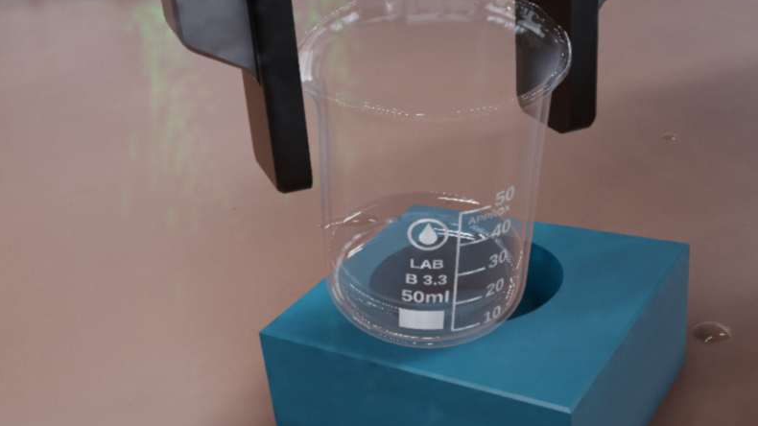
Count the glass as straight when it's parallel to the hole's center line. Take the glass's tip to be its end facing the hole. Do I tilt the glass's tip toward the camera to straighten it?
Yes.
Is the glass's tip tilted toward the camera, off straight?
No.
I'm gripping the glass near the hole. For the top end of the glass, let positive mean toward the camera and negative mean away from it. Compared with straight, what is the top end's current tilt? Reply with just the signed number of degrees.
14
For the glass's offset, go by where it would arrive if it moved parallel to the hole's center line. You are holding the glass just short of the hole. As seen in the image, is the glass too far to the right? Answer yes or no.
No
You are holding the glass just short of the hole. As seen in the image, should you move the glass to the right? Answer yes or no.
Yes
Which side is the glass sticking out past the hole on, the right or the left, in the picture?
left
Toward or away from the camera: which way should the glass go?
Away from the camera
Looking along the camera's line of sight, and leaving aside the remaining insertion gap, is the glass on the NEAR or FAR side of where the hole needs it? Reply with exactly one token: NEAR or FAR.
NEAR
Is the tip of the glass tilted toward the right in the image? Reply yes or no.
no
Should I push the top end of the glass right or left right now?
Left
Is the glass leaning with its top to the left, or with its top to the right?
Top to the right
